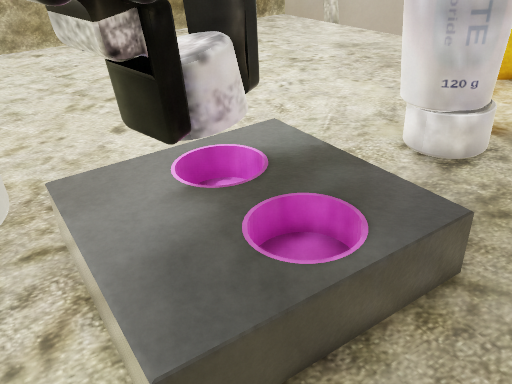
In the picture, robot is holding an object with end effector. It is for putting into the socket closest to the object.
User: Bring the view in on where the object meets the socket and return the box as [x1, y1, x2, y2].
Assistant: [10, 0, 320, 310]
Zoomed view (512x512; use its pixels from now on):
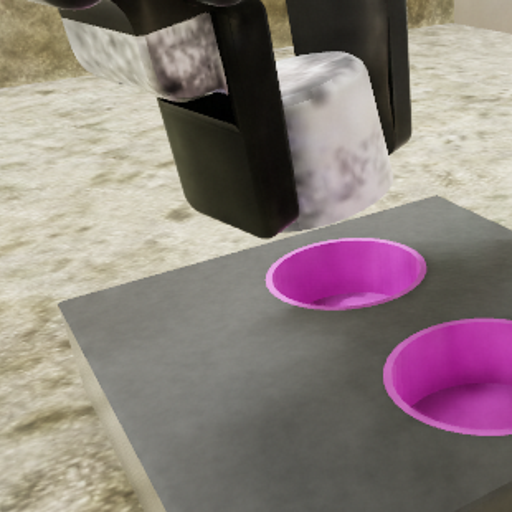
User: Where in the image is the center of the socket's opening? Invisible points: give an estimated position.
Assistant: x=346, y=270
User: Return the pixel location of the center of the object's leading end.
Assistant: x=318, y=194
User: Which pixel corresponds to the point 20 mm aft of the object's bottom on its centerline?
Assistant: x=285, y=88
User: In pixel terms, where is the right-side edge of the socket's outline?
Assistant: x=419, y=263
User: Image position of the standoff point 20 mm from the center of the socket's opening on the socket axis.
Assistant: x=337, y=178
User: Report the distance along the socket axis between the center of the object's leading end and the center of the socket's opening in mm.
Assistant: 20.0 mm
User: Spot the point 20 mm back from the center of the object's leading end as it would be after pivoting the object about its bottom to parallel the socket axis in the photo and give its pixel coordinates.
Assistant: x=306, y=83
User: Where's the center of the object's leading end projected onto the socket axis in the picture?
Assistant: x=337, y=178
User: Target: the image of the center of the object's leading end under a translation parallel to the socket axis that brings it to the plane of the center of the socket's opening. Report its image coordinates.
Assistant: x=329, y=289
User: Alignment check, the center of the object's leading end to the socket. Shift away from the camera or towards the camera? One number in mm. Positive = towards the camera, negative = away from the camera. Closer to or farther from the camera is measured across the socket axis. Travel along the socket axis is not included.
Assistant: -7.8
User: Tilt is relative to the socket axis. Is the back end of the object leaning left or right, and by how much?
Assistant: Left, 10°
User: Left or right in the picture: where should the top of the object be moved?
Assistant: Right
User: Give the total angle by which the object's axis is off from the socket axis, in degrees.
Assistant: 11 deg
